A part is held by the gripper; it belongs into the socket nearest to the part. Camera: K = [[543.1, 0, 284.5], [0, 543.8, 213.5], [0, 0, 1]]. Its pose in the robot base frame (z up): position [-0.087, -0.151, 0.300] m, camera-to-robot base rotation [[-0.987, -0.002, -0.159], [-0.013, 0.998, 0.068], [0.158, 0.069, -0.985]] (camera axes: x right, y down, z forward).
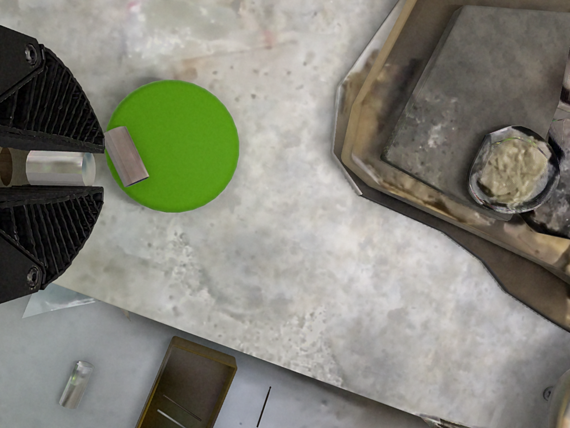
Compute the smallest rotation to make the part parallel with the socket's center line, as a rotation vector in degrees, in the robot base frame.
[0, -10, 1]

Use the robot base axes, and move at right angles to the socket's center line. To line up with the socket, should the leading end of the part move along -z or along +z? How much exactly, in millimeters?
-z, 2.4 mm

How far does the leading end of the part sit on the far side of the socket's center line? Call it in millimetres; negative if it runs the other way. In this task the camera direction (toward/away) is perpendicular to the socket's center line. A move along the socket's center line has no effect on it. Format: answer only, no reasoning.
-2.4

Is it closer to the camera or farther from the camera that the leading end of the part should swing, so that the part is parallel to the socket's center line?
Closer

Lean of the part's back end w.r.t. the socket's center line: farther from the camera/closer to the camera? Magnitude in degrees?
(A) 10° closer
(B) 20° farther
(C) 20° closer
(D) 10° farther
A

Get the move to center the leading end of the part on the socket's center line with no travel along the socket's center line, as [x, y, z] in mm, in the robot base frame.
[0.0, -0.5, -2.4]

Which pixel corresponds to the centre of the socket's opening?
(6, 166)

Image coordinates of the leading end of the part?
(33, 168)

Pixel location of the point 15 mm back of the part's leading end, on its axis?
(77, 169)

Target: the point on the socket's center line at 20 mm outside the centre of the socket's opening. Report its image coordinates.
(67, 167)

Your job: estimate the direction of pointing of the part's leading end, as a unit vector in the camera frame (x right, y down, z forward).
[-1.00, -0.02, 0.01]

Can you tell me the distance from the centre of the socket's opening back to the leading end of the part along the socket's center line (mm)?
9.6 mm

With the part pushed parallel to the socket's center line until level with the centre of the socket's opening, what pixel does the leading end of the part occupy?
(3, 167)
